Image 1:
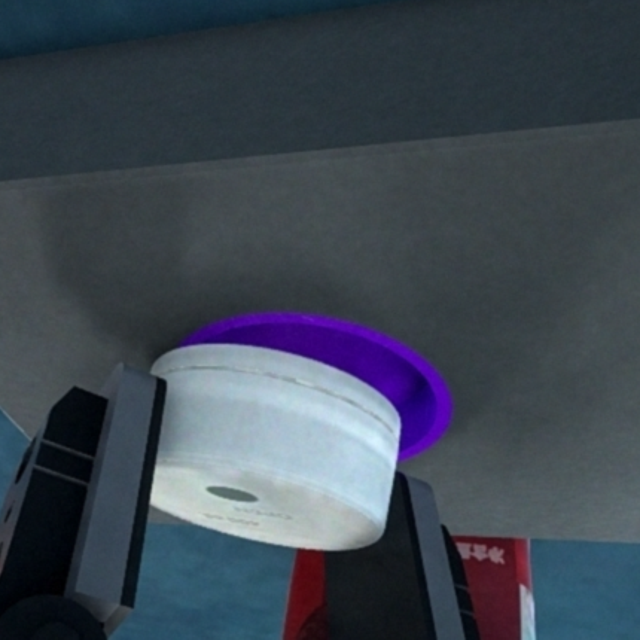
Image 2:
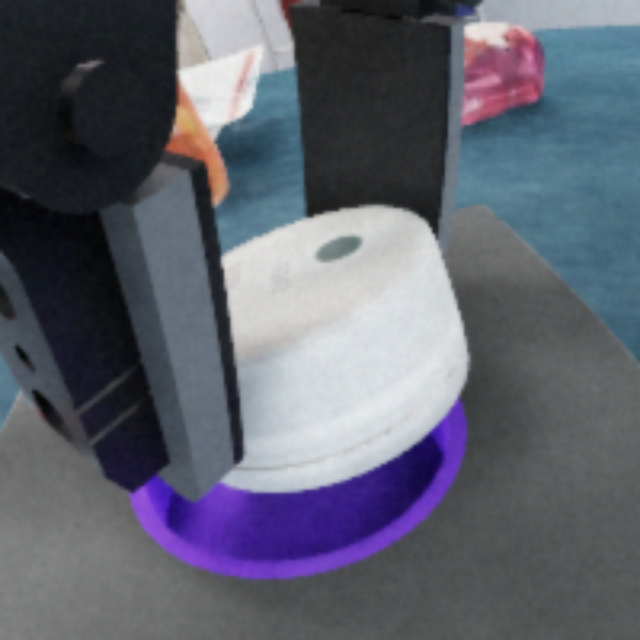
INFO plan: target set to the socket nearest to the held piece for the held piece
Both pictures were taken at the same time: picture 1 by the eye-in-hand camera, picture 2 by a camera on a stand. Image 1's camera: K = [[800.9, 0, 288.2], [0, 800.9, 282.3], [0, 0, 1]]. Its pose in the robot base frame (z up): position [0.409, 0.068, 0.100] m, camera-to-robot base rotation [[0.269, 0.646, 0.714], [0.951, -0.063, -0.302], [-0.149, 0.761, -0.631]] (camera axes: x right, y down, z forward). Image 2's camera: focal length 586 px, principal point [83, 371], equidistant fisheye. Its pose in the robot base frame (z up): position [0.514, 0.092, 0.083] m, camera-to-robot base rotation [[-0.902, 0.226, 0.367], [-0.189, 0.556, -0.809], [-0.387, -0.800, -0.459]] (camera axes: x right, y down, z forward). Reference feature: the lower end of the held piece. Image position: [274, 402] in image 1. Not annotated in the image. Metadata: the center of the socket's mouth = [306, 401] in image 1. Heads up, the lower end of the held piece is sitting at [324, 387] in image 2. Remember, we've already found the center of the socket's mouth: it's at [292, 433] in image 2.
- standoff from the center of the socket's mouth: 3.7 mm
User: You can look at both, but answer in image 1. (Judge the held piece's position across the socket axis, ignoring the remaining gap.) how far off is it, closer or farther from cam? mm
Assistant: closer, 4.1 mm
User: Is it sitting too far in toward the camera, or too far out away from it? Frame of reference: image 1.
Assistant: Too far in toward the camera
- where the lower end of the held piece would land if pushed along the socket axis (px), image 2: [328, 408]
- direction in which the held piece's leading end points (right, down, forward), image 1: [0.21, -0.85, 0.49]
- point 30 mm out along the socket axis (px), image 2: [233, 228]
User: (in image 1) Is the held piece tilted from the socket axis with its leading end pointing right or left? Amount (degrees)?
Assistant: right, 3°
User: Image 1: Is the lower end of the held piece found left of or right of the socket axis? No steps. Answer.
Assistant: left
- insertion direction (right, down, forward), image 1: [0.15, -0.76, 0.63]
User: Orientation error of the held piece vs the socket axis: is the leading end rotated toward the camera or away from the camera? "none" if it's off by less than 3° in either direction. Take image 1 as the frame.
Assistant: toward
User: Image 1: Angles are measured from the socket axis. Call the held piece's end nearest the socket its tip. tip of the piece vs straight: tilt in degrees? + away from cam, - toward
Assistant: -10°
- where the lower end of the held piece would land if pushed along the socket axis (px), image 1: [278, 382]
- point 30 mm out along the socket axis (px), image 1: [278, 581]
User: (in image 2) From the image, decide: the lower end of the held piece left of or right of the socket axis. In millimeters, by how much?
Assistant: right, 5.7 mm
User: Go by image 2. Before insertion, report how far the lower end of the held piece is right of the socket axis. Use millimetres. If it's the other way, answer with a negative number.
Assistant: 5.7
